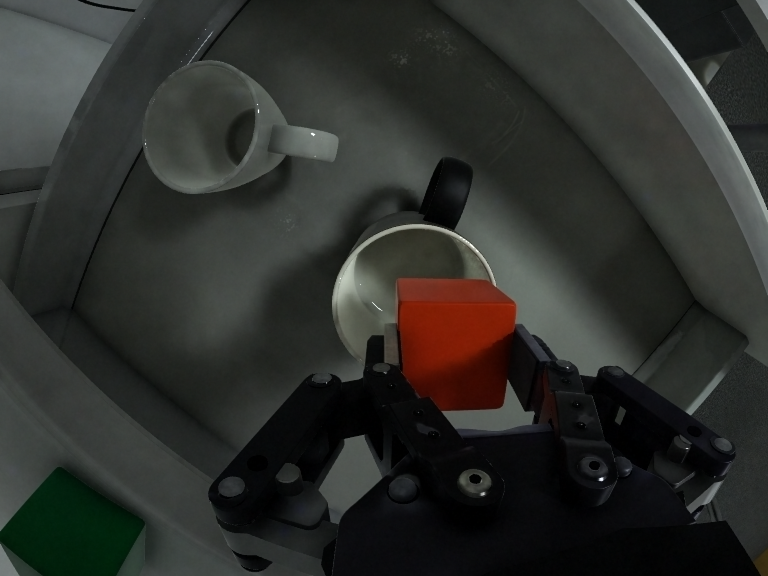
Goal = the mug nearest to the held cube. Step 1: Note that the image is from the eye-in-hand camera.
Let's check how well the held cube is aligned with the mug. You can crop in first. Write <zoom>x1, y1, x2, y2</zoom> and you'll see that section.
<zoom>250, 100, 610, 460</zoom>
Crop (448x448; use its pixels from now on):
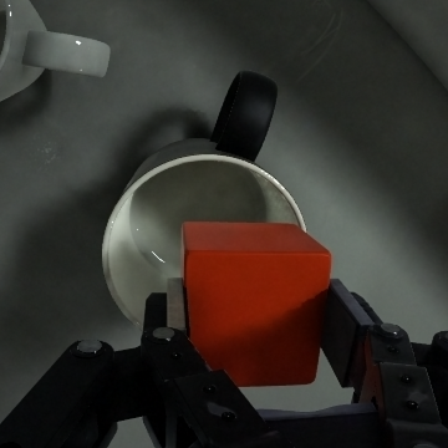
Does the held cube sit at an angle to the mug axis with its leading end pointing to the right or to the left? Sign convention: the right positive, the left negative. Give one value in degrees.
-2
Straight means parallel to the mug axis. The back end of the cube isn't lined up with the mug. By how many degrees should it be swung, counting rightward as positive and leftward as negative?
-2°
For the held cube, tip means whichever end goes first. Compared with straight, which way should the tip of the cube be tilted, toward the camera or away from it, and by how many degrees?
Toward the camera, 4°
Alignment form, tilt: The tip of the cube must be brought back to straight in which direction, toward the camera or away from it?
The tip must be brought back 4° toward the camera.
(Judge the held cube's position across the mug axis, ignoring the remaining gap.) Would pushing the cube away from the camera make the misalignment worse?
Yes
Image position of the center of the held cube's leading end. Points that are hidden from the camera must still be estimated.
[236, 278]
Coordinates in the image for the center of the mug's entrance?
[206, 259]
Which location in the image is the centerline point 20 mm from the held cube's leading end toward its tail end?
[243, 294]
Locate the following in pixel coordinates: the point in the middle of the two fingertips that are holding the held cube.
[250, 301]
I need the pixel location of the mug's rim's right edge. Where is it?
[301, 232]
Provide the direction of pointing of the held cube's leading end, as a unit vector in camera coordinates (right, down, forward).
[0.00, -0.22, 0.98]
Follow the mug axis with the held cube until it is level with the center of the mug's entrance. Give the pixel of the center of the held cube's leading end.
[235, 276]
